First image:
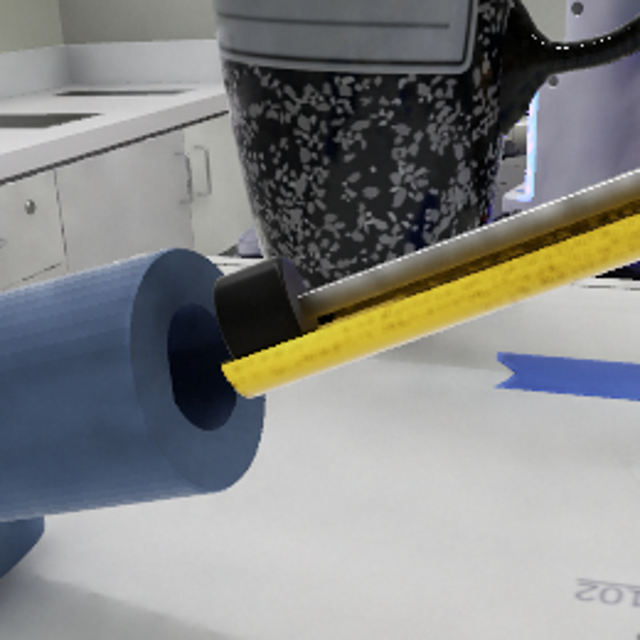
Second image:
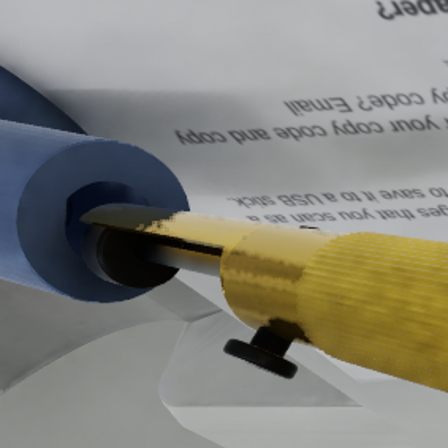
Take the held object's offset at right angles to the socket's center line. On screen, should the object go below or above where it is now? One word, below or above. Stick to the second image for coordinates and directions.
above
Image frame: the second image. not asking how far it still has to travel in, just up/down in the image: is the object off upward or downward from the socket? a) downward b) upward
a
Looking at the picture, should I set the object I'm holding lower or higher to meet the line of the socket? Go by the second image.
higher
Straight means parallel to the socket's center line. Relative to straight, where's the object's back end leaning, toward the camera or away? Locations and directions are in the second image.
It's leaning toward the camera.
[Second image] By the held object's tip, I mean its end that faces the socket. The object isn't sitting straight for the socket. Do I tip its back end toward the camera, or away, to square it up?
Away
